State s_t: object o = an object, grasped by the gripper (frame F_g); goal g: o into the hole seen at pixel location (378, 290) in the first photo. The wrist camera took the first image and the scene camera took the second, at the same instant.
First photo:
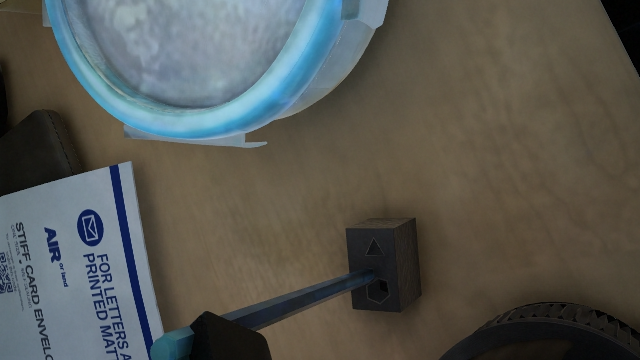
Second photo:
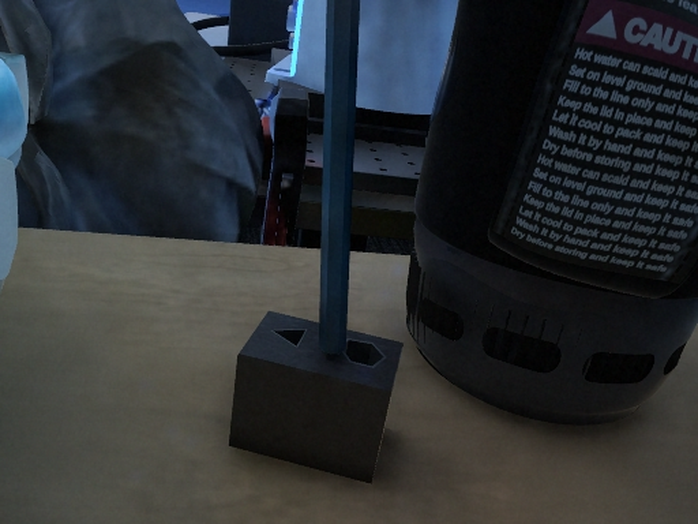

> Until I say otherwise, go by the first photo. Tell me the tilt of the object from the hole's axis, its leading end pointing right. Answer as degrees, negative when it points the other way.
-7

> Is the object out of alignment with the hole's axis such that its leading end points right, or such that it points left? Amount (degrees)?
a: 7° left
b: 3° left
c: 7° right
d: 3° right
a

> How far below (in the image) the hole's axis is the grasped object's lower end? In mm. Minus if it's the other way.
-7

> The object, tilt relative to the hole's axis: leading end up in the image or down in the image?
down

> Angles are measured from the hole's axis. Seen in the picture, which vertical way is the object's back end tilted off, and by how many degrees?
Up, 9°
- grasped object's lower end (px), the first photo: (368, 275)
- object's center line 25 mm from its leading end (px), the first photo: (350, 281)
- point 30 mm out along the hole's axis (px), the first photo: (349, 310)
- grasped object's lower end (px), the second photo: (332, 349)
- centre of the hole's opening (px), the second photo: (362, 352)
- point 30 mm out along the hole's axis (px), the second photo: (382, 247)
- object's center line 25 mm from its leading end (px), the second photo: (335, 254)
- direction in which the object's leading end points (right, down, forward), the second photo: [-0.04, 0.97, 0.25]
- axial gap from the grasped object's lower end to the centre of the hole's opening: 1 mm
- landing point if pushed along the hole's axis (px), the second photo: (331, 353)
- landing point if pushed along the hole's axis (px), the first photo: (369, 274)

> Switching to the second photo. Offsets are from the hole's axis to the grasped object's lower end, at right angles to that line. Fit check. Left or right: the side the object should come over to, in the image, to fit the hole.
Right

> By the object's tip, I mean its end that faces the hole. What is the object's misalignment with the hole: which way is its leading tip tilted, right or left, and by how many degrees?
Right, 7 degrees

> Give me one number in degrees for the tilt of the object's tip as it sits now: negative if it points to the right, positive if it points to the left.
-7°

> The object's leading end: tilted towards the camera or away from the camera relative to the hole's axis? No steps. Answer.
towards
